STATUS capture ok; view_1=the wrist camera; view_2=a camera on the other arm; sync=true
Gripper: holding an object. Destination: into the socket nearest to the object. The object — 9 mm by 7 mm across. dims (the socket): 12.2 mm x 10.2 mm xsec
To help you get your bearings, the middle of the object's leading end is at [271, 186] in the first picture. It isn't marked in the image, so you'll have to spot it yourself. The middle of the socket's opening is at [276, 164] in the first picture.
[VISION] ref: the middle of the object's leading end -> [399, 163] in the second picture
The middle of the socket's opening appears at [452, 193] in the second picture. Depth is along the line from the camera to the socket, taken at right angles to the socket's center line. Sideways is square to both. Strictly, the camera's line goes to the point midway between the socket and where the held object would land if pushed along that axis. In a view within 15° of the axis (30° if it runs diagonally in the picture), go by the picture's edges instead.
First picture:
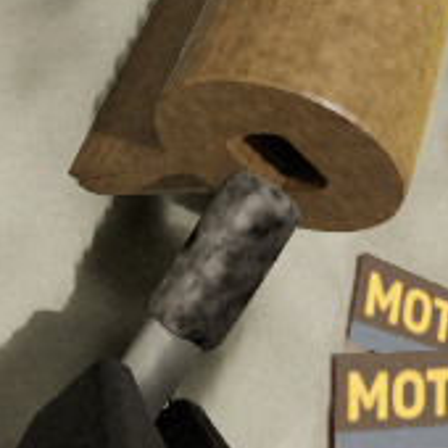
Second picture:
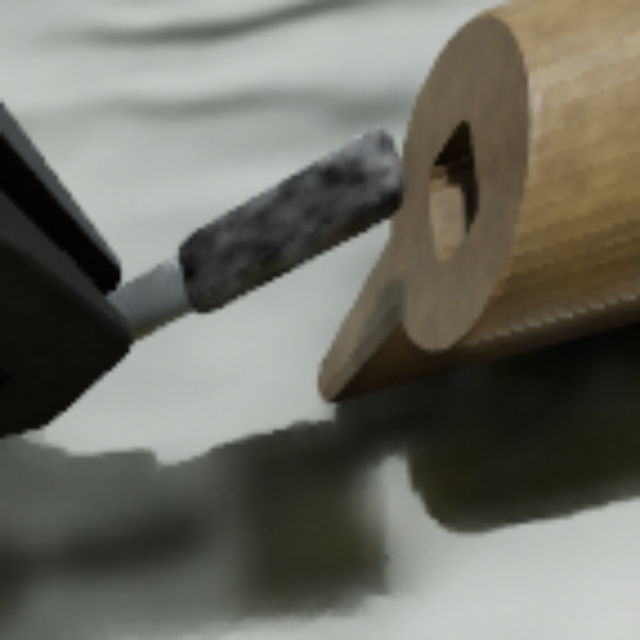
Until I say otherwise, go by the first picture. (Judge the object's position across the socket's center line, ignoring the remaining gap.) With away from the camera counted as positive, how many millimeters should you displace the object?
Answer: 5.3 mm

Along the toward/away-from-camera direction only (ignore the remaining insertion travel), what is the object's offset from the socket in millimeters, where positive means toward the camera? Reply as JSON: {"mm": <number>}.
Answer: {"mm": 5.3}

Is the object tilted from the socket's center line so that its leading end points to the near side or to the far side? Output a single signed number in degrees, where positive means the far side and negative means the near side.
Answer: -20

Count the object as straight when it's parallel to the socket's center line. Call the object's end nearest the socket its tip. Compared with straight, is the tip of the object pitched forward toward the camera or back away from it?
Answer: The tip is pitched forward toward the camera.

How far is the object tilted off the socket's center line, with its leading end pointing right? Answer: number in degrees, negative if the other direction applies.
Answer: 11

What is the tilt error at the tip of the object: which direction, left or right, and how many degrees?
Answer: Right, 11°

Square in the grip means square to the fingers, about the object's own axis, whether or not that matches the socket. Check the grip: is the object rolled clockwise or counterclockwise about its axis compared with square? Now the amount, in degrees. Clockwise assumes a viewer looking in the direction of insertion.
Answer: clockwise, 14°

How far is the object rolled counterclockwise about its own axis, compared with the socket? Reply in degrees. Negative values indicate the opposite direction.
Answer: -2

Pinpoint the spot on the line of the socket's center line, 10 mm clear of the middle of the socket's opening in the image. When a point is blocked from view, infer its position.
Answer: [248, 234]

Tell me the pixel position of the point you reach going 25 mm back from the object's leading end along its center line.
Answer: [151, 371]

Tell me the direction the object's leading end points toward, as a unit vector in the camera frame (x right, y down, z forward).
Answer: [0.55, -0.84, 0.05]

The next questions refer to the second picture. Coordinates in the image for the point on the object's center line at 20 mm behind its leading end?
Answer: [182, 284]

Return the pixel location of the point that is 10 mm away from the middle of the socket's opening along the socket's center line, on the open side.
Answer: [339, 231]

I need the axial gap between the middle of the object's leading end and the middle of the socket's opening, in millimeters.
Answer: 5.7 mm

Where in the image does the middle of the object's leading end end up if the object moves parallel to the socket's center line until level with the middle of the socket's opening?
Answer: [467, 139]

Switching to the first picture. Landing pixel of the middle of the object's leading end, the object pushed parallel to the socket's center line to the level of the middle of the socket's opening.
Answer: [287, 145]

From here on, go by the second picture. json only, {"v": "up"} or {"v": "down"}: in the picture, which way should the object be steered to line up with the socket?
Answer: {"v": "down"}
